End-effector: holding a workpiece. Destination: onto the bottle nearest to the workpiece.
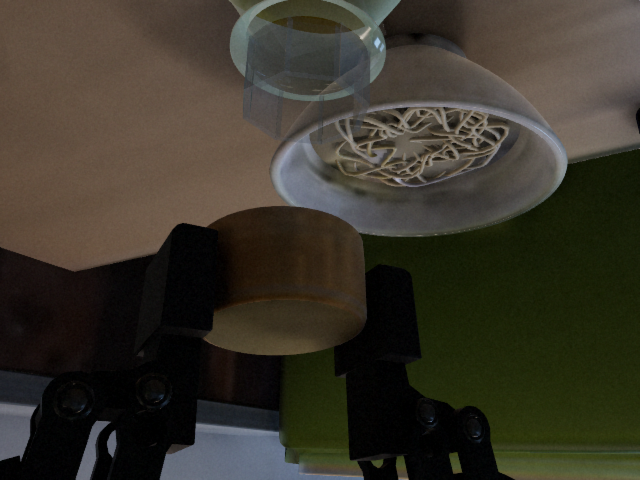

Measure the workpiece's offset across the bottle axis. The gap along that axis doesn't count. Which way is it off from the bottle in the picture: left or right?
Left
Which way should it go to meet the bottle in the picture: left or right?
Right
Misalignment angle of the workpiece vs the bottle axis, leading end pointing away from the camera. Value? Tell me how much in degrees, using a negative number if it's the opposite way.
7.9
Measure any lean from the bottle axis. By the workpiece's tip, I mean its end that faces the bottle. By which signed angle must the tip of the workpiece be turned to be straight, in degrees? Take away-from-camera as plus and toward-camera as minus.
-7.9°
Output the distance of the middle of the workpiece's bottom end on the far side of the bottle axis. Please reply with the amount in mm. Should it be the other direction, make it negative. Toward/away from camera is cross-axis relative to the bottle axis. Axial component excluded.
5.1
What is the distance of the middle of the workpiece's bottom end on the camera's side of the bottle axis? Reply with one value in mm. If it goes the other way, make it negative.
-5.1
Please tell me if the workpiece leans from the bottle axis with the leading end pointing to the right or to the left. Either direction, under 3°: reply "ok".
Left
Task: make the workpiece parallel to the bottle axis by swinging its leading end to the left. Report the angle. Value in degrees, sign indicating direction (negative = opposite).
-4.6
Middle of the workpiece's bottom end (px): (279, 248)
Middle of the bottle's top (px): (304, 111)
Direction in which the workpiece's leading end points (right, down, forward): [-0.05, -0.88, 0.48]
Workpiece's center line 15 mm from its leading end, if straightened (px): (273, 327)
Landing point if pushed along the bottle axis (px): (288, 124)
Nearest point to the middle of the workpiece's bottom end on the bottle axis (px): (296, 240)
